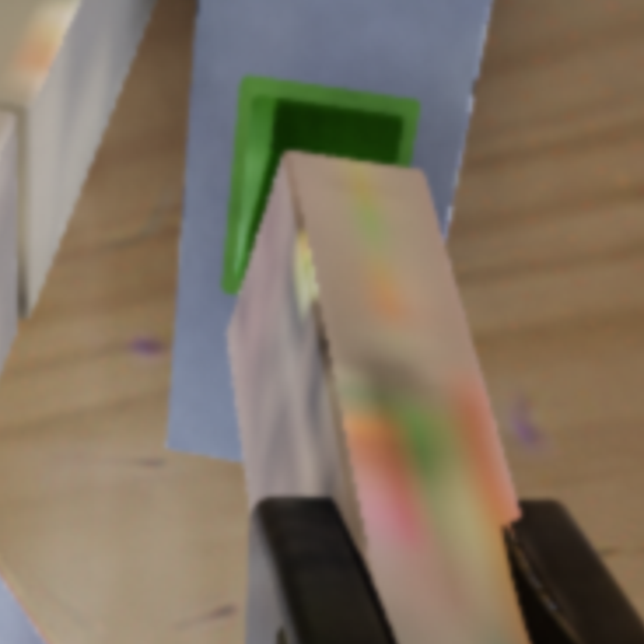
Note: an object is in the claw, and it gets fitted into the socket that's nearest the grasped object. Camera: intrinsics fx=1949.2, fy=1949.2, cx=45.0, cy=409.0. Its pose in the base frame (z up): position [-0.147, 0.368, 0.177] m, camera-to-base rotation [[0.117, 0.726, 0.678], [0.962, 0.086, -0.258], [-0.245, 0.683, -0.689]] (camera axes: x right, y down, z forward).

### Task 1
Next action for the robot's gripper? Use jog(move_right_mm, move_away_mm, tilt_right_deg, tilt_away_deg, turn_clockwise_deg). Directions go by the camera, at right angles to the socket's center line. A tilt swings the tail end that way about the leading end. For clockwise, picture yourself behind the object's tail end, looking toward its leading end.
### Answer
jog(-2.0, 2.4, -14, 5, -10)
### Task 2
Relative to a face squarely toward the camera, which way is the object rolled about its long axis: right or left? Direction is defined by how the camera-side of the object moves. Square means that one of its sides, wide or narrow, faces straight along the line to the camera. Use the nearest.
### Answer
Right
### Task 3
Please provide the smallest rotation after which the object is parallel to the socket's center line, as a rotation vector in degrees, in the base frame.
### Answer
[15, 2, 0]
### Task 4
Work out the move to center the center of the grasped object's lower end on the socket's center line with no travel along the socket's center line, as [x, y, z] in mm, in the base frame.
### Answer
[1.9, -2.4, 0.0]
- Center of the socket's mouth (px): [315, 201]
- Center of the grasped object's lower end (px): [321, 253]
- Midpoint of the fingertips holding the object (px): [396, 602]
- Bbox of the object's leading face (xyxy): [225, 146, 425, 352]
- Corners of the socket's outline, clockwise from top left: [252, 93], [404, 116], [373, 302], [234, 279]
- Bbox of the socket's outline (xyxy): [234, 93, 404, 302]
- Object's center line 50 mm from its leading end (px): [385, 600]
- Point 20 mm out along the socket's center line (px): [286, 319]
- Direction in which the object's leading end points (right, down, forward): [0.00, -0.66, 0.75]
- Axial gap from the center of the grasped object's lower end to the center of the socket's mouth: 11.3 mm
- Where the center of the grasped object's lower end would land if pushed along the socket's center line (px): [336, 189]
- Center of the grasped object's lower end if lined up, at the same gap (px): [299, 266]
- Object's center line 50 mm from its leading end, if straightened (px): [238, 609]
